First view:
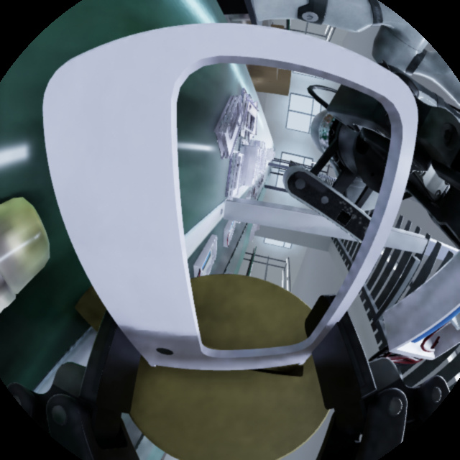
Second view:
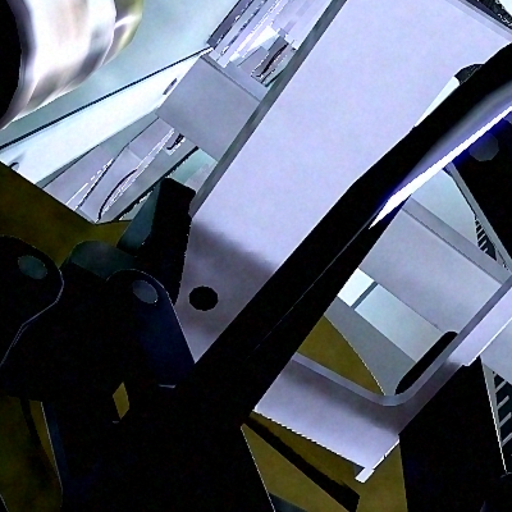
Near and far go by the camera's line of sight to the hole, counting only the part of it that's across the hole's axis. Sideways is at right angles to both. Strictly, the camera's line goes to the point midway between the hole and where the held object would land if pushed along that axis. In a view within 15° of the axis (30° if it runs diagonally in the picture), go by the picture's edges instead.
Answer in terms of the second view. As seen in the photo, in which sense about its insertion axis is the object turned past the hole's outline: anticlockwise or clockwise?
anticlockwise
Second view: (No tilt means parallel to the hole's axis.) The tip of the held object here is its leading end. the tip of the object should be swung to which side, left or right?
left
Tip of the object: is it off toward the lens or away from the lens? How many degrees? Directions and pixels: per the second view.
Toward the lens, 3.0°
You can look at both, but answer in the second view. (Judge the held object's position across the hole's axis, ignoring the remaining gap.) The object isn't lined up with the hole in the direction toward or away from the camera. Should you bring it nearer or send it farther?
Farther
